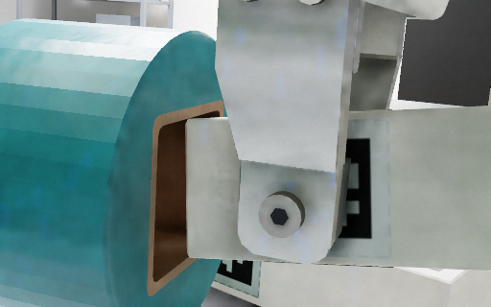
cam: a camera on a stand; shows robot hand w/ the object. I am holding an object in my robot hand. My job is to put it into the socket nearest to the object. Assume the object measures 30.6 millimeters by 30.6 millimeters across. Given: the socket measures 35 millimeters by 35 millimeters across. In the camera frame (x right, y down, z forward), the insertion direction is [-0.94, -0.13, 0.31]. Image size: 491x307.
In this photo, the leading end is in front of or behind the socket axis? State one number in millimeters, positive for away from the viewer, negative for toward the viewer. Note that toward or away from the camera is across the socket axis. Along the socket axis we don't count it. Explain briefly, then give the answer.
Leading end at (212, 185), socket at (189, 189)
Gap along the axis ≈ 5.2 mm
Pushed straight in, it lands at (192, 182)
Its miss has a component of 2.0 px away from the viewer
Scale that way ≈ 1.61 px/mm
Offset = 2.0 / 1.61 = 1.2 mm
So: 1.2
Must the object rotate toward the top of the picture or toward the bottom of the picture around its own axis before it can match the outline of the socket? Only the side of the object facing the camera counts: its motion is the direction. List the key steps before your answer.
Across its leading end, its midline runs from (211, 122) to (213, 249)
Matched to the socket, that would run from (207, 123) to (218, 246)
So it's rolled about 10° toward the top of the picture
So: Down
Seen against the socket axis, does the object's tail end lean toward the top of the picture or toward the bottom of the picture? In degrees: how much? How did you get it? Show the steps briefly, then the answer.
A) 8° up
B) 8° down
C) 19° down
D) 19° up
Leading end at (212, 185)
50 mm back along its center line: (431, 185)
If it were straight, that would be at (430, 219)
The difference has a component of 33.4 px toward the top of the picture
At about 4.74 px/mm, that's 33.4 / 4.74 = 7.0 mm
Its tail end leans asin(7.0 / 50) = 8° that way, so its leading end points toward the bottom of the picture
So: A
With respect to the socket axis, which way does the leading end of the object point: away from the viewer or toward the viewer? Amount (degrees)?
Away, 3°
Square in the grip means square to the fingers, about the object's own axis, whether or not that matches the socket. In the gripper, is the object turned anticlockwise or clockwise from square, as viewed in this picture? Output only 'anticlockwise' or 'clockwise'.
clockwise
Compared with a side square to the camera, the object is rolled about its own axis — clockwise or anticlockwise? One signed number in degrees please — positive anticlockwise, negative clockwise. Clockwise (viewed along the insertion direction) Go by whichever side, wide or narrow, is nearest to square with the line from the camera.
2
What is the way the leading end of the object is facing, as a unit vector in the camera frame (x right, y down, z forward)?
[-0.93, 0.02, 0.35]
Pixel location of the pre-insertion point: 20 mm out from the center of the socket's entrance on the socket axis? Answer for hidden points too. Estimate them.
(269, 202)
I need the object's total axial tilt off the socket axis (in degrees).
9°
